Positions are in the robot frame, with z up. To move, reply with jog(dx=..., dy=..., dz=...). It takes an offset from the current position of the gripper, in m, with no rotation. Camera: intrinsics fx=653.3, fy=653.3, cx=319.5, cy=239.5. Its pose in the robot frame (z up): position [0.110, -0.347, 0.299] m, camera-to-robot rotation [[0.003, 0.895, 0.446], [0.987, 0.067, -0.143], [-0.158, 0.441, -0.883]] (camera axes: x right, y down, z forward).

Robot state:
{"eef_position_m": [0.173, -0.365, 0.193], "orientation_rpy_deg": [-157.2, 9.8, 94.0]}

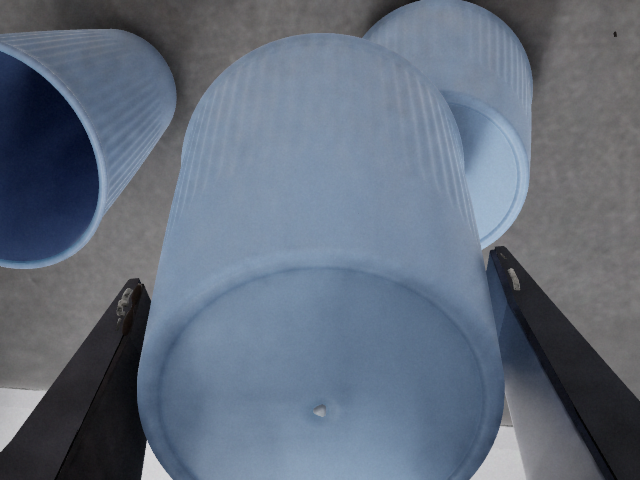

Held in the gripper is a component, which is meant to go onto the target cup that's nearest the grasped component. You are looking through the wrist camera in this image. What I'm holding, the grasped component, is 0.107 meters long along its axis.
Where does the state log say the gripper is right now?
[0.173, -0.365, 0.193]
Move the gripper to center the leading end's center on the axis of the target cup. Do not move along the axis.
jog(dx=0.003, dy=0.034, dz=0.000)
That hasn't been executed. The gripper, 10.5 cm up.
jog(dx=0.000, dy=0.000, dz=0.105)
